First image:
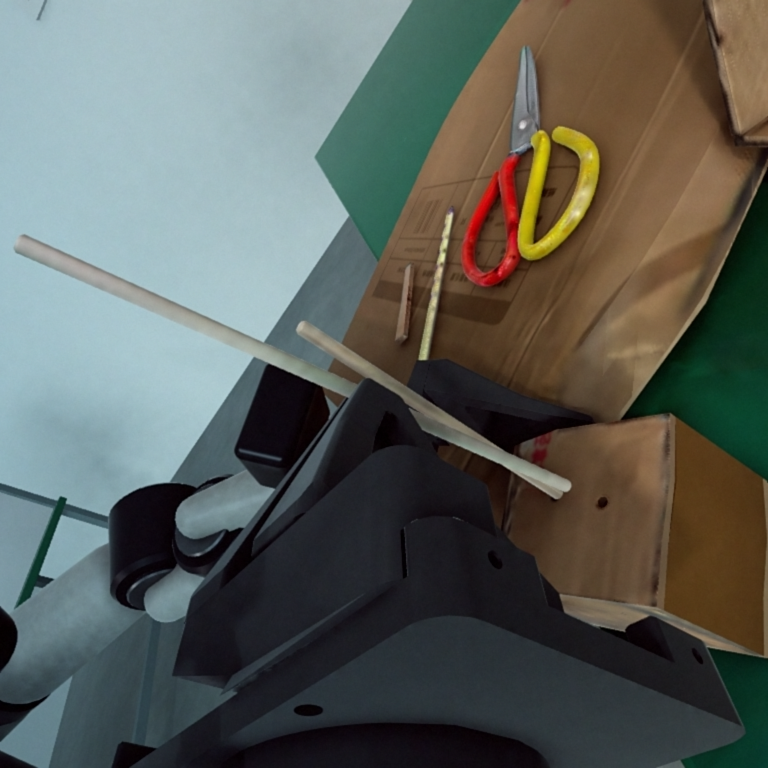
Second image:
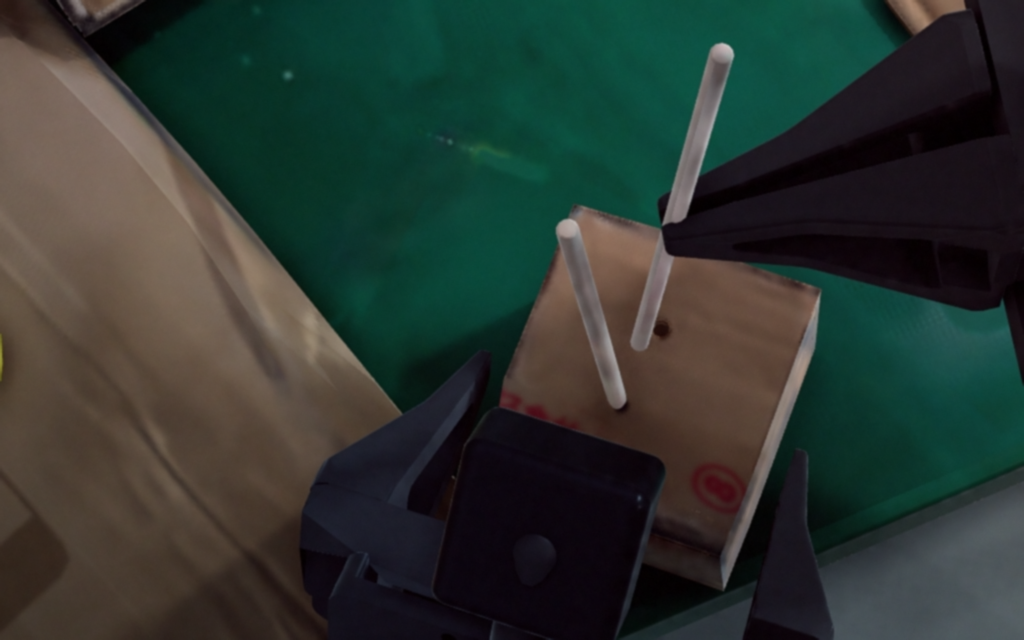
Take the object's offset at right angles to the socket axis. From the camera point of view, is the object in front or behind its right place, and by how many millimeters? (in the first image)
Behind, 9.0 mm
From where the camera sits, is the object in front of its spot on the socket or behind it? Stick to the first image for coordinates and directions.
behind
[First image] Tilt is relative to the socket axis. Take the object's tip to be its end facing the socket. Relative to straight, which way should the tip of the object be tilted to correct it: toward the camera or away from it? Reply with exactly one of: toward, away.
toward
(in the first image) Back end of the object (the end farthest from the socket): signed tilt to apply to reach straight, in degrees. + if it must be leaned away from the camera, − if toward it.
4°
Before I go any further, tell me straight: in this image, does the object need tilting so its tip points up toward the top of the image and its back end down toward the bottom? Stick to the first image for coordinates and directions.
No
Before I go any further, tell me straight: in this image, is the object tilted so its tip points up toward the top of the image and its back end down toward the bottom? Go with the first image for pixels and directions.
Yes
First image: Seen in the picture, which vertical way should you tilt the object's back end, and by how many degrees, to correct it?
Up, 3°
